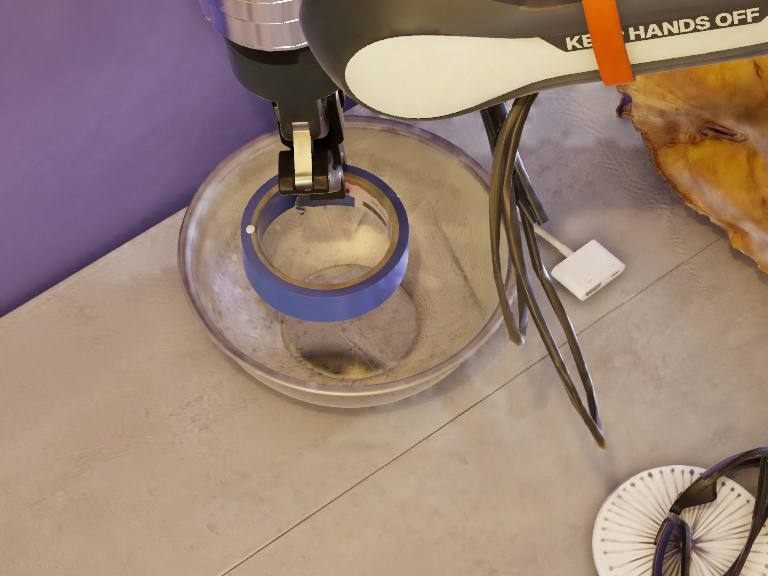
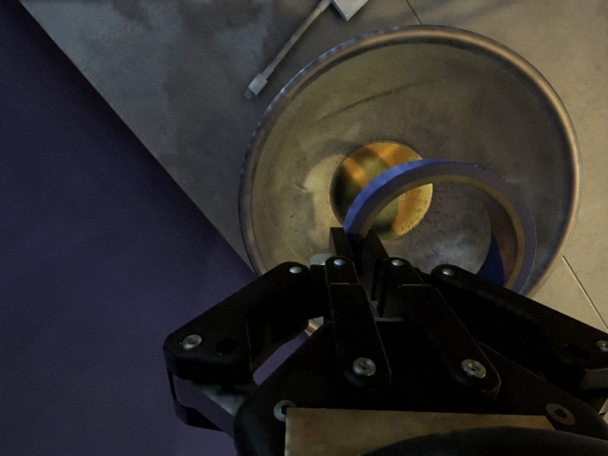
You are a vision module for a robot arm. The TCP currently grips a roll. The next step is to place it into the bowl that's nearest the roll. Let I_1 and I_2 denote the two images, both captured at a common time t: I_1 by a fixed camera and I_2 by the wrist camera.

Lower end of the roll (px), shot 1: (325, 253)
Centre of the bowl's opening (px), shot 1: (349, 248)
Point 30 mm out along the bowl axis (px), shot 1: (349, 217)
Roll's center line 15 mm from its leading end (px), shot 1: (325, 238)
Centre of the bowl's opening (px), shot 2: (403, 215)
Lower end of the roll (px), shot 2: (422, 242)
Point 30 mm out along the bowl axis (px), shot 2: (418, 229)
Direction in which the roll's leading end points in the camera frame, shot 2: [0.05, -0.28, 0.96]
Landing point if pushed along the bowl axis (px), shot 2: (418, 237)
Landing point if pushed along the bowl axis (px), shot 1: (325, 262)
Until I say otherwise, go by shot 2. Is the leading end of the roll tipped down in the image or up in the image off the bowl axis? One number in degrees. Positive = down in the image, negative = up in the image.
-0.2
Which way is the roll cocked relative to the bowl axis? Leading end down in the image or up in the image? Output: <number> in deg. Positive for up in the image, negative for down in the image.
0.2
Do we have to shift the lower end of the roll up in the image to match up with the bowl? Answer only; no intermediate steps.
Yes
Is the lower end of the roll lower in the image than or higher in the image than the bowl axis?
Lower
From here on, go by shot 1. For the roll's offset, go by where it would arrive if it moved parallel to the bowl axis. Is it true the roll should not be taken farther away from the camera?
No
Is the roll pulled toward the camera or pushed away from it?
pulled
